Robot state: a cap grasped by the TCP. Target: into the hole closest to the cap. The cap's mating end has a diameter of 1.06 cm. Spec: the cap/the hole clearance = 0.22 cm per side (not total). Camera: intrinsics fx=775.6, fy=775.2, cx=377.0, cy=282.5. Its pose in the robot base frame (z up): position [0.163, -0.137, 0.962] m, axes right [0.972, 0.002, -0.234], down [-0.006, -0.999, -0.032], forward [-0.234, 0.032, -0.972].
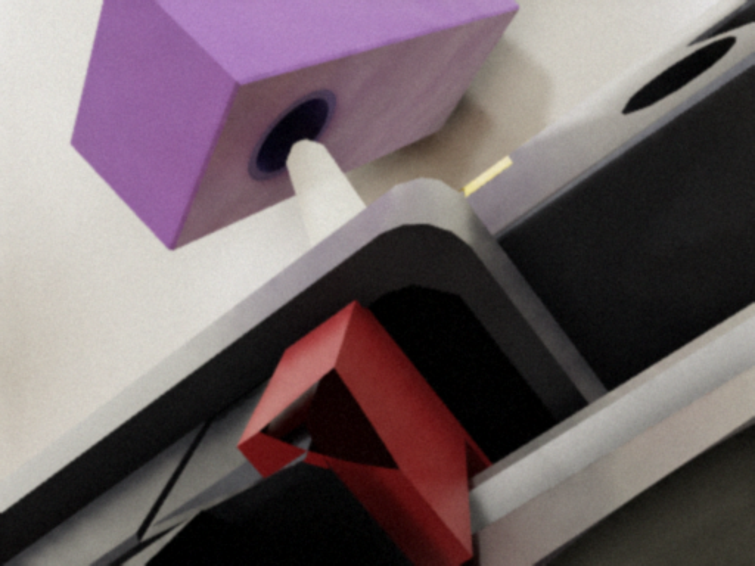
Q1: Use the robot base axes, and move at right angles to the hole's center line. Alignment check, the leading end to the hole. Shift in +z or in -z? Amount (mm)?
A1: -z, 0.4 mm

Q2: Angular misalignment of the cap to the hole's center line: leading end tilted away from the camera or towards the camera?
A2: Away

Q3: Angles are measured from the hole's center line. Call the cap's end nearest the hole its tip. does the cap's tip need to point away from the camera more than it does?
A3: no

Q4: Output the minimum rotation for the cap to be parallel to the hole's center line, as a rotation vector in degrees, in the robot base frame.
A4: [4, 4, 17]

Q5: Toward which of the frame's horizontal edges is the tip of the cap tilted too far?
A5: Toward the top edge

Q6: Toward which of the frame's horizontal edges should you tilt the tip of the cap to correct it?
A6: Toward the bottom edge

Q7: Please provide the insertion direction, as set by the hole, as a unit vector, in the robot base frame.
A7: [-0.71, 0.70, 0.00]
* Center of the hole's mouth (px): [293, 136]
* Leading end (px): [300, 145]
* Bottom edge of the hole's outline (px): [259, 171]
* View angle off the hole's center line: 67 degrees
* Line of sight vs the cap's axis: 65 degrees
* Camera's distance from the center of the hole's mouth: 12.5 cm
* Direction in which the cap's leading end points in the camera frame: [-0.43, -0.87, 0.23]
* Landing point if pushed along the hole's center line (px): [291, 136]
